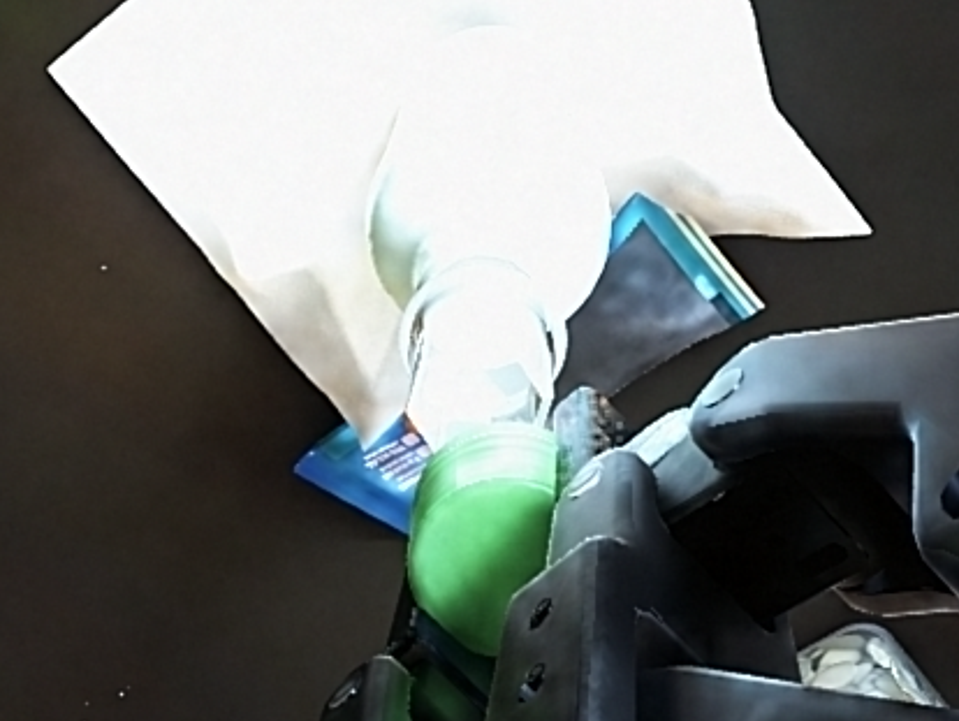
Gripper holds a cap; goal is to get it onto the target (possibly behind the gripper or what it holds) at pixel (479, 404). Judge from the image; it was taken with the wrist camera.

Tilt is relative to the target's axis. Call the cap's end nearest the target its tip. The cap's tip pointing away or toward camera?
away

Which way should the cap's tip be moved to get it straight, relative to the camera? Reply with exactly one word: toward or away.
toward

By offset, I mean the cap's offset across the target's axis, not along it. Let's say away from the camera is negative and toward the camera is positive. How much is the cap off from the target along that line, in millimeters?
-11.0 mm

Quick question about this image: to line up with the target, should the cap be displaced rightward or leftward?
It should be displaced leftward.

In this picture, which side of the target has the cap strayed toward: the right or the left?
It has strayed toward the right.
